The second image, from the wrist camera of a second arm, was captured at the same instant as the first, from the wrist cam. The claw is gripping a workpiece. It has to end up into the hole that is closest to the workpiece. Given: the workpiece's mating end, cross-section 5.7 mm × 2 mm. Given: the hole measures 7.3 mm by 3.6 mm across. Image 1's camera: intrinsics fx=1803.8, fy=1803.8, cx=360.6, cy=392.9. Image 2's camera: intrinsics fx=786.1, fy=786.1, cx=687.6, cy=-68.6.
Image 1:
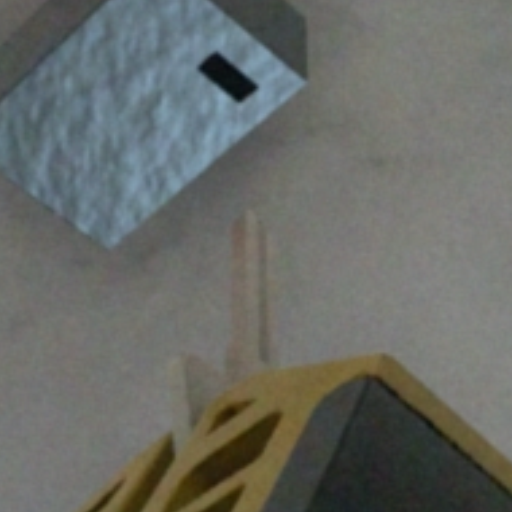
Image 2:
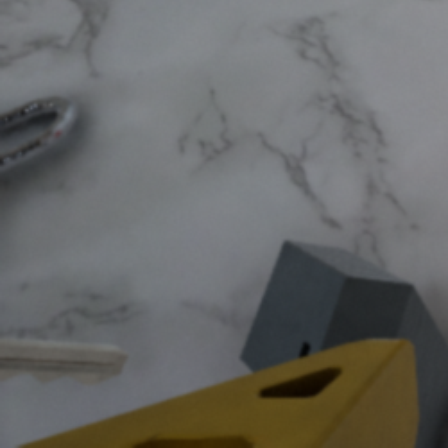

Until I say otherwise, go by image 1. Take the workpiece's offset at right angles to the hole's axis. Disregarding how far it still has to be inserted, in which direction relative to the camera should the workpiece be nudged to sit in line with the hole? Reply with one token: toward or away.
away
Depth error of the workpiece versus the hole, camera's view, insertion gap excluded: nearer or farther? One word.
nearer
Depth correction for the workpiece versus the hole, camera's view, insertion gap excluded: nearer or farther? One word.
farther
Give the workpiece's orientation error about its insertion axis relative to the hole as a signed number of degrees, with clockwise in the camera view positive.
9°
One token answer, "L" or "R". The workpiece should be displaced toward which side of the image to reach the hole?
L
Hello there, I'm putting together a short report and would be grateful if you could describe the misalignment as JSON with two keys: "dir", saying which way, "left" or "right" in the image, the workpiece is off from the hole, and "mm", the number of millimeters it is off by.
{"dir": "right", "mm": 2.9}
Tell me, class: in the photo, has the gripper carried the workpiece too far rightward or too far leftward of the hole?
It has carried it too far rightward.
